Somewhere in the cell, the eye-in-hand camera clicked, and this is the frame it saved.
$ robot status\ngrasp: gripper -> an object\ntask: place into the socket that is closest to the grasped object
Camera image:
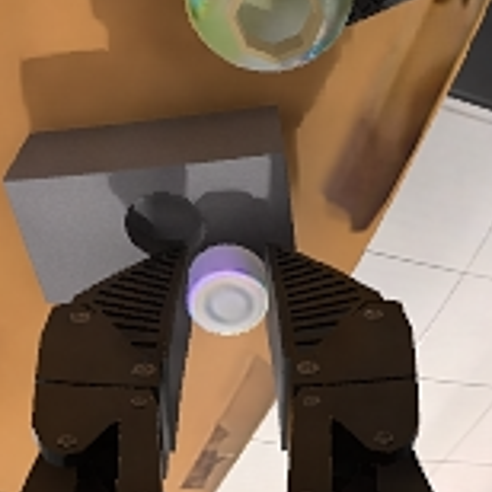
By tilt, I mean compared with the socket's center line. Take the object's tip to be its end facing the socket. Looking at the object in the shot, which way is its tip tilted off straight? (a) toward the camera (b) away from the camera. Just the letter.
b

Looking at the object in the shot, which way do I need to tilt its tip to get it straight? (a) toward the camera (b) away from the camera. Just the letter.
a

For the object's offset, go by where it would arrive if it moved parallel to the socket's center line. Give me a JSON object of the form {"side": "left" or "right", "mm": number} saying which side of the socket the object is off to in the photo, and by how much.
{"side": "right", "mm": 19.4}

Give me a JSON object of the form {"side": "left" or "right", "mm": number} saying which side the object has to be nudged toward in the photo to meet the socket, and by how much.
{"side": "left", "mm": 19.4}

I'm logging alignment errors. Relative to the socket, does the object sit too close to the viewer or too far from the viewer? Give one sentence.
It sits too far from the viewer.

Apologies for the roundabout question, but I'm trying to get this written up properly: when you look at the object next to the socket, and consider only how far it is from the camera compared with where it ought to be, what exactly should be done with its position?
Move it closer to the camera
